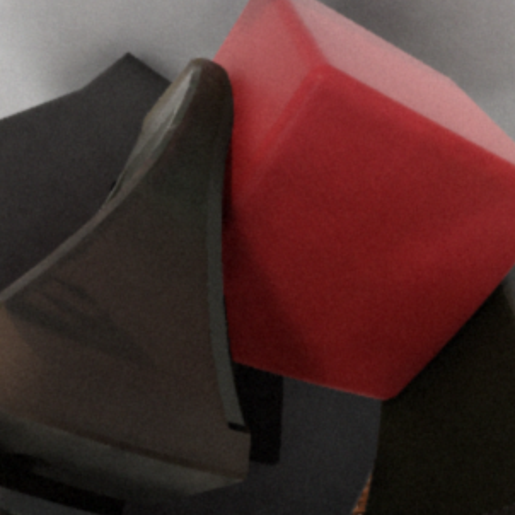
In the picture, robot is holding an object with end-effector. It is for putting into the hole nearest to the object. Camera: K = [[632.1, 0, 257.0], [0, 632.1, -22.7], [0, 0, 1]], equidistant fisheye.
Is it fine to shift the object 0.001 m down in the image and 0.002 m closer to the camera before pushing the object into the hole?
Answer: Not yet. Tilt the object's tail end 17 deg down in the image and 8 deg closer to the camera, pivoting on its leading end. Then make that move, and slide it straight in.

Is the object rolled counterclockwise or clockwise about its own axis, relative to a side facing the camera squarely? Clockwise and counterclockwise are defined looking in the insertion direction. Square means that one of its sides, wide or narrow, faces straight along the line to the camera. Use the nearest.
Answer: Counterclockwise
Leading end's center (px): [256, 283]
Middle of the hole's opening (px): [191, 323]
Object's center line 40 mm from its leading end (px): [379, 122]
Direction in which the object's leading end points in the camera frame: [-0.53, 0.84, 0.15]
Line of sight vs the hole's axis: 42 deg
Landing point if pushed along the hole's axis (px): [197, 317]
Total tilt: 19 deg
